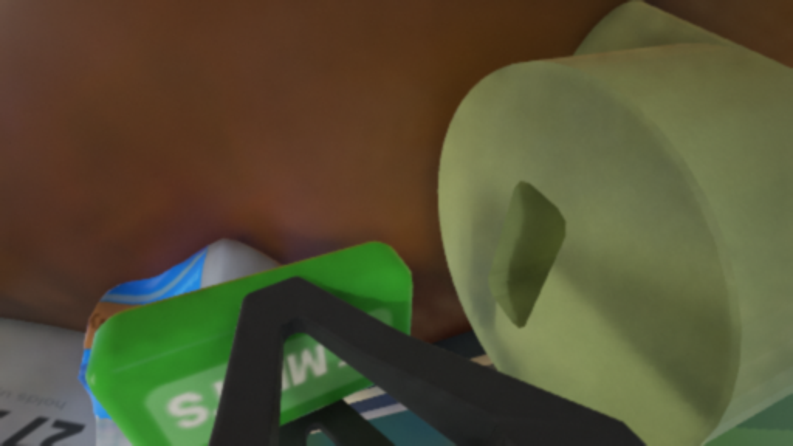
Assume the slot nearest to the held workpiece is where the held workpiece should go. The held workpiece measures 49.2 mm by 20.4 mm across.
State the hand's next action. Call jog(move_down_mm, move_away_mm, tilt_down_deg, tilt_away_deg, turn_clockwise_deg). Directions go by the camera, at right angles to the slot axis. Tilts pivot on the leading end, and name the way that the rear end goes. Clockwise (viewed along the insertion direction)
jog(-2.5, -20.8, -2, 5, 7)

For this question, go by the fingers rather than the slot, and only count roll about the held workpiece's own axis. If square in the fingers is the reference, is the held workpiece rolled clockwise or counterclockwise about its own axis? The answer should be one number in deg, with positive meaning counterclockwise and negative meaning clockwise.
7
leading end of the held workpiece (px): [402, 305]
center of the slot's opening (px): [519, 260]
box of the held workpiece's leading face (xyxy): [390, 240, 417, 365]
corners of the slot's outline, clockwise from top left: [518, 173], [572, 221], [521, 335], [485, 286]
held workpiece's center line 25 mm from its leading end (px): [330, 331]
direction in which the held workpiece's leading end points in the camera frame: [0.90, -0.24, 0.38]
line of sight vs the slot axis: 57°

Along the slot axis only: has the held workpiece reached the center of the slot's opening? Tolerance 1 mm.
no
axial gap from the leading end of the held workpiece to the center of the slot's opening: 34.9 mm
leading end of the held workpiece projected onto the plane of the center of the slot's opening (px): [491, 277]
